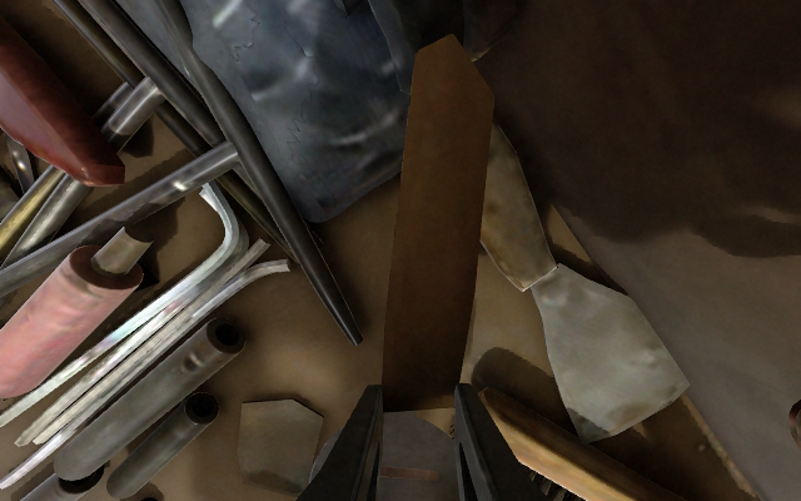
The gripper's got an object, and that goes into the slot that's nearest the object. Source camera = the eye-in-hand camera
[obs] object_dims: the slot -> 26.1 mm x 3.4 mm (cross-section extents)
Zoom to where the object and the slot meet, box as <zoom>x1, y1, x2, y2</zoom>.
<zoom>230, 41, 690, 501</zoom>
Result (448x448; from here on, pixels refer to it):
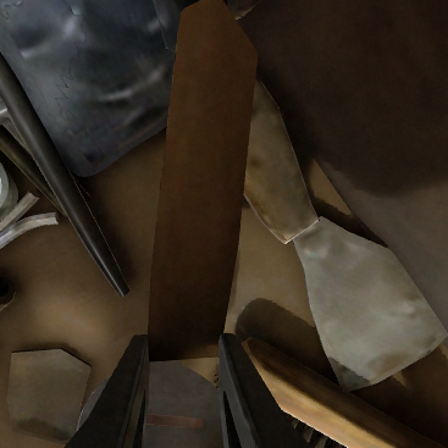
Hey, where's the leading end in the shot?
(182, 359)
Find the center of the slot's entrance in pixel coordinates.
(158, 420)
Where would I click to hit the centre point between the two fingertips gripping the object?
(183, 345)
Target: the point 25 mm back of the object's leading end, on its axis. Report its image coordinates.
(188, 306)
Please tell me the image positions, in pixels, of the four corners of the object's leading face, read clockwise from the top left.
(145, 357), (217, 354), (219, 360), (146, 363)
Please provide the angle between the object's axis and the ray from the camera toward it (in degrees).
34
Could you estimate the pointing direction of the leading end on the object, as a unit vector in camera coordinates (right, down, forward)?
[-0.04, 0.88, 0.47]
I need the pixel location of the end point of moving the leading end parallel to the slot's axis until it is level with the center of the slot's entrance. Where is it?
(177, 417)
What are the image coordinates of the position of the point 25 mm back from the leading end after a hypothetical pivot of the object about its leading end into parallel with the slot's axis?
(188, 292)
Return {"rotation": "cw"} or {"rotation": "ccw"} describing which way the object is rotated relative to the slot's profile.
{"rotation": "ccw"}
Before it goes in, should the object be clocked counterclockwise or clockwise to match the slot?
clockwise
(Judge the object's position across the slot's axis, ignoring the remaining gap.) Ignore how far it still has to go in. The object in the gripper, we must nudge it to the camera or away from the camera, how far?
To the camera, 2 mm.
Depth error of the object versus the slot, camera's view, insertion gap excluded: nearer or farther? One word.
farther
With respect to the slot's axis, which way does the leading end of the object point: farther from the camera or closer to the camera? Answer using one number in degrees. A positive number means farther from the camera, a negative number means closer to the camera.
15
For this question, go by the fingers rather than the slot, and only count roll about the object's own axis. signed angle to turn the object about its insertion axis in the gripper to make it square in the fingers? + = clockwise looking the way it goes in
+6°
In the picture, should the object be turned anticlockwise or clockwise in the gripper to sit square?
clockwise
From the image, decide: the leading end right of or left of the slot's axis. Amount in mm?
7 mm right
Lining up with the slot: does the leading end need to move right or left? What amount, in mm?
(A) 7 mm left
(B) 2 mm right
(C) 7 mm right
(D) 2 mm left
A
